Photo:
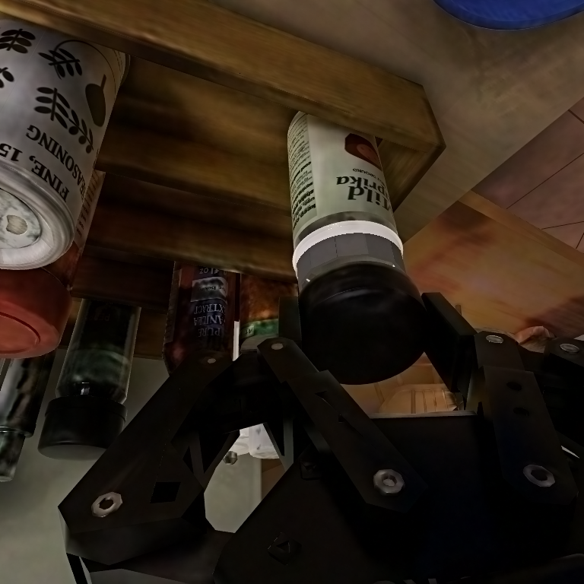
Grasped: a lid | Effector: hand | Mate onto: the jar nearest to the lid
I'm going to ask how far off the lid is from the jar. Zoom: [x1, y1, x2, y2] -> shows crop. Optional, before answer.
[200, 170, 410, 380]
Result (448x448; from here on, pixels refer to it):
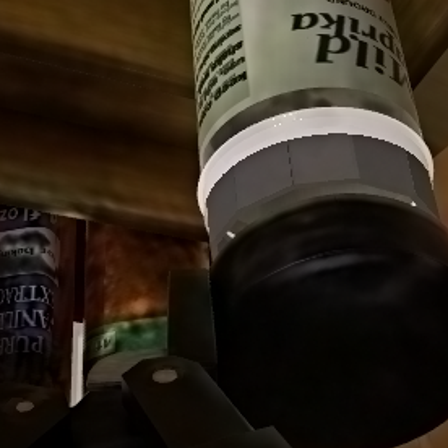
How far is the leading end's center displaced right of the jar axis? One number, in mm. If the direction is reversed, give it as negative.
0.4
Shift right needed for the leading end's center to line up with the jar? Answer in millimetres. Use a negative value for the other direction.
-0.4
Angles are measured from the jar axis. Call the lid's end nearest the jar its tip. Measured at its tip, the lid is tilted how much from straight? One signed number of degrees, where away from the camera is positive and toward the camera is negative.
+18°
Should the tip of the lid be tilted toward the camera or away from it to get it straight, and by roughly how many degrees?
Toward the camera, 18°
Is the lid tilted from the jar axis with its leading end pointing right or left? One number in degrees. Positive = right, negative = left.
-3
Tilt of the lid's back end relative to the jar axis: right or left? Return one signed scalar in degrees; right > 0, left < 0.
3
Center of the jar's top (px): [324, 251]
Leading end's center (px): [334, 305]
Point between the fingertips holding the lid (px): [334, 306]
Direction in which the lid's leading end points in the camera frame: [-0.04, -0.61, 0.79]
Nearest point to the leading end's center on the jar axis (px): [332, 306]
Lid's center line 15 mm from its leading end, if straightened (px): [345, 377]
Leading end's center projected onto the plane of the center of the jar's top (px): [325, 250]
